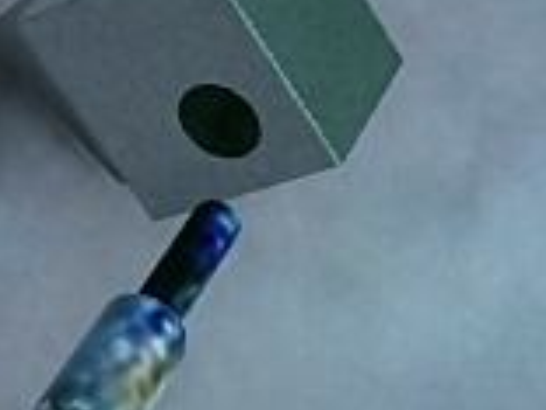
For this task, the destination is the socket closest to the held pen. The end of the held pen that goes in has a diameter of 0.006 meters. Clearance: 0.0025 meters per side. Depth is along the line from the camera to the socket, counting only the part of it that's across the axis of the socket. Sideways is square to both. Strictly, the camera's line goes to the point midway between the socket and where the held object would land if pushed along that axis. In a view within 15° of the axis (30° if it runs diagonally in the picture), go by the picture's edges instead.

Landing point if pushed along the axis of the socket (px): (267, 144)
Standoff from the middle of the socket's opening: 15 mm
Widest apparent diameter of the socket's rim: 90 px
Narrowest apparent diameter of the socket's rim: 66 px
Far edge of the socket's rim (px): (201, 149)
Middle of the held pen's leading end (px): (220, 216)
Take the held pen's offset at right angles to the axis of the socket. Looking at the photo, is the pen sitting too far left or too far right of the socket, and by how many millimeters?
Too far right, 6 mm
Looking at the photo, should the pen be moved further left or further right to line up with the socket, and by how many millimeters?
Further left, 6 mm
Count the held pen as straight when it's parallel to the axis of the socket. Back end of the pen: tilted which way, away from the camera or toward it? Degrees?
Away from the camera, 2°
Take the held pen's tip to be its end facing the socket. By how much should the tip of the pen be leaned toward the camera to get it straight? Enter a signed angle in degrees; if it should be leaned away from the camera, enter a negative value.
-2°
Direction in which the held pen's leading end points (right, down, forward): [0.45, -0.58, 0.68]
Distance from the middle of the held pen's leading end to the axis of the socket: 7 mm
